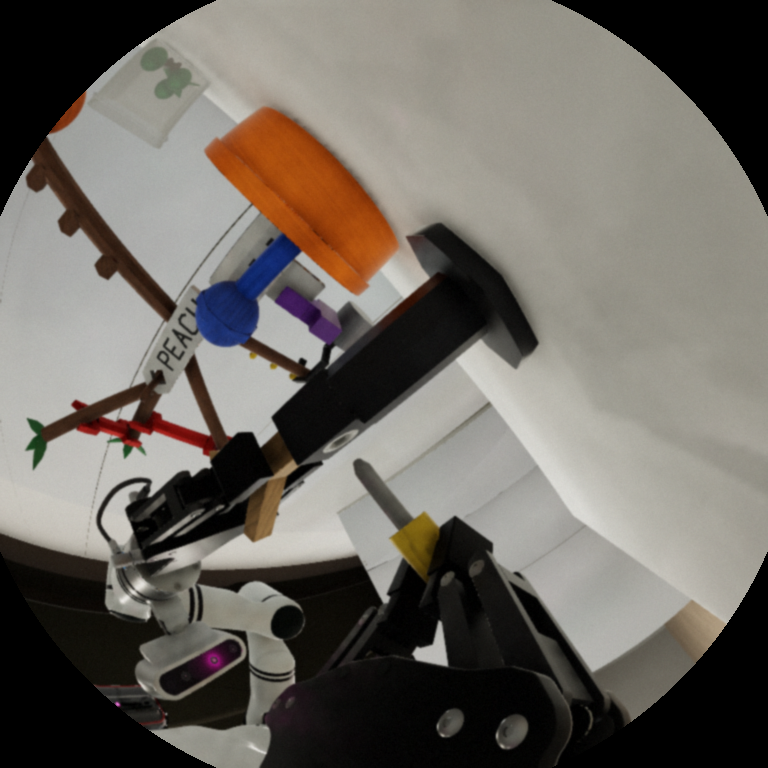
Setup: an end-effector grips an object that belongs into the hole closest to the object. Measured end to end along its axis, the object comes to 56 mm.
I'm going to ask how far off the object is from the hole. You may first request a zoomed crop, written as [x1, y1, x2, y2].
[270, 410, 420, 560]
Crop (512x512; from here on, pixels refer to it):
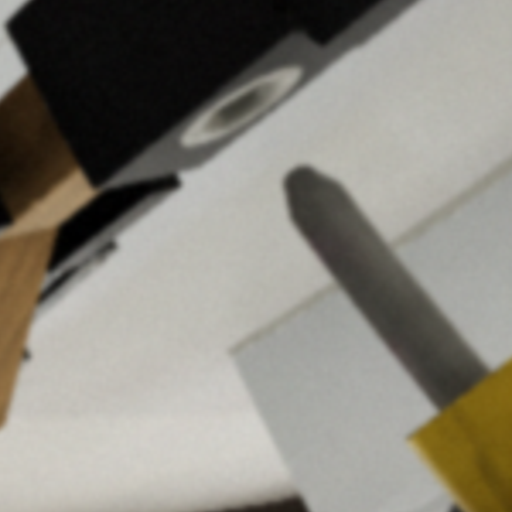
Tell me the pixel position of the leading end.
[293, 172]
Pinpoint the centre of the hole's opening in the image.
[242, 107]
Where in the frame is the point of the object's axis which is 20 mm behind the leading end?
[414, 327]
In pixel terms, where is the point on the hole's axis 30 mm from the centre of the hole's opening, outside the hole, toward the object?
[412, 362]
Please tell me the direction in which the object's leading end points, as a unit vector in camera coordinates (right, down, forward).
[-0.61, -0.68, 0.42]
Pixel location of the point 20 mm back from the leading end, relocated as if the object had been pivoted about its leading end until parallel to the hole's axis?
[403, 335]
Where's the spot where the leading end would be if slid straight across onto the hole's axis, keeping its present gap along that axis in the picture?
[283, 171]
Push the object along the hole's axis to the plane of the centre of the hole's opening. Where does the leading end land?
[254, 111]
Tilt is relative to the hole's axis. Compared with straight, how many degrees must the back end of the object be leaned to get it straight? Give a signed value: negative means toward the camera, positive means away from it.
+8°
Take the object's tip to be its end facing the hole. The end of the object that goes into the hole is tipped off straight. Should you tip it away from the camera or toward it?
toward
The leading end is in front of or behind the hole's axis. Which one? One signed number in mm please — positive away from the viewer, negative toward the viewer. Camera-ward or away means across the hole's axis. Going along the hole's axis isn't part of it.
4
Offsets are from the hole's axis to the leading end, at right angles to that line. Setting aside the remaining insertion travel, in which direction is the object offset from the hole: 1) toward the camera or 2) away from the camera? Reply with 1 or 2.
2
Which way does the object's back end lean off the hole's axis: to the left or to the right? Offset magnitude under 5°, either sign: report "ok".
ok
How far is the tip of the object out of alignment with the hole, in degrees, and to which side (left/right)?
4 degrees, left
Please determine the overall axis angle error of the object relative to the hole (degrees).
9
